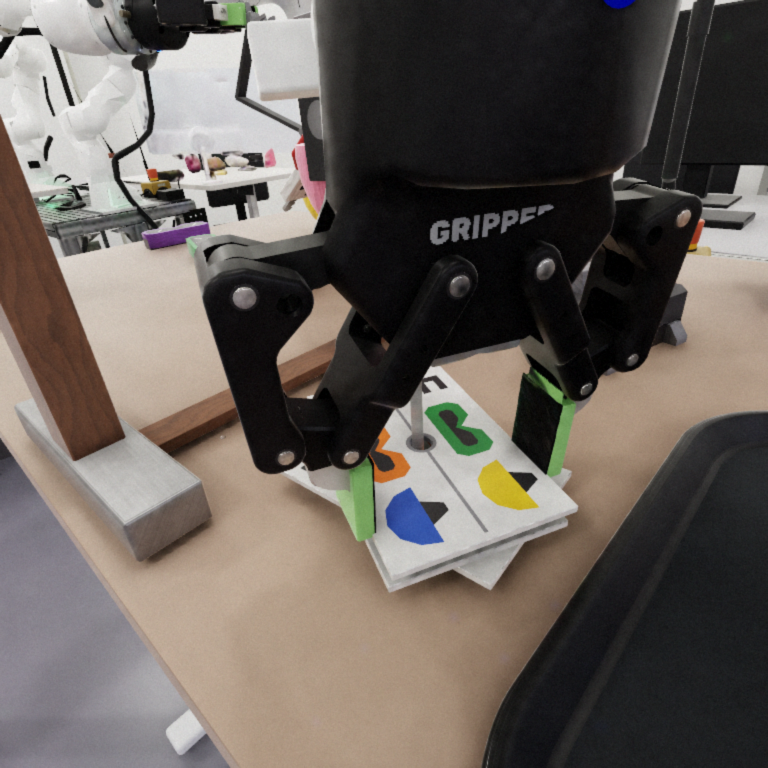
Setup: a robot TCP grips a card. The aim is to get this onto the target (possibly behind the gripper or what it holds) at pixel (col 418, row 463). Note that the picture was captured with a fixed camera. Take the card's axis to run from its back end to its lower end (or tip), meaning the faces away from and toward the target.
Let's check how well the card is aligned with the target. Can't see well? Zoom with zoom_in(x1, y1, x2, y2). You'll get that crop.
zoom_in(260, 270, 690, 700)
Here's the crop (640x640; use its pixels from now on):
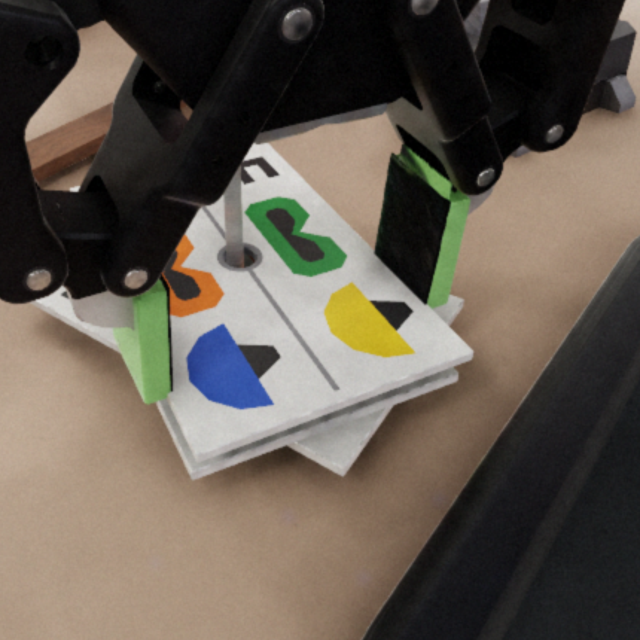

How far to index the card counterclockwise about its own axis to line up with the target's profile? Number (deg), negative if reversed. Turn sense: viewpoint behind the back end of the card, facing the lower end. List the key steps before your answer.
Across its lower end, its midline runs from (120, 300) to (348, 233)
Matched to the target, that would run from (119, 300) to (348, 233)
So it's rolled about 0°
So: 0

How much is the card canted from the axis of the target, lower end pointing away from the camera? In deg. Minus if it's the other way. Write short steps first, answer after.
If it were straight, the card would be seen about 54° from end-on
It's seen about 50° from end-on
Its back end leans 54 - 50 = 4° closer to the camera, so its lower end points farther from the camera
So: 4

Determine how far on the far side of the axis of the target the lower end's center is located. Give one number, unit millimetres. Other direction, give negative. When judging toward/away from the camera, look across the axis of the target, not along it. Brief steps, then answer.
Lower end at (239, 265), target at (236, 288)
Gap along the axis ≈ 10.7 mm
Pushed straight on, it lands at (241, 294)
Its miss has a component of 7.0 px closer to the camera
Scale that way ≈ 2.13 px/mm
Offset = 7.0 / 2.13 = 3.3 mm
So: -3.3

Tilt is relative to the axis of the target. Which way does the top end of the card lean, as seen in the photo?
Right

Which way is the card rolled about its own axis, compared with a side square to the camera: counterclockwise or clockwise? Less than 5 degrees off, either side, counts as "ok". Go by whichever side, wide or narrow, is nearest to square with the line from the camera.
Counterclockwise
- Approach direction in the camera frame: [0.07, 0.87, 0.48]
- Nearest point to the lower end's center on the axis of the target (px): (235, 258)
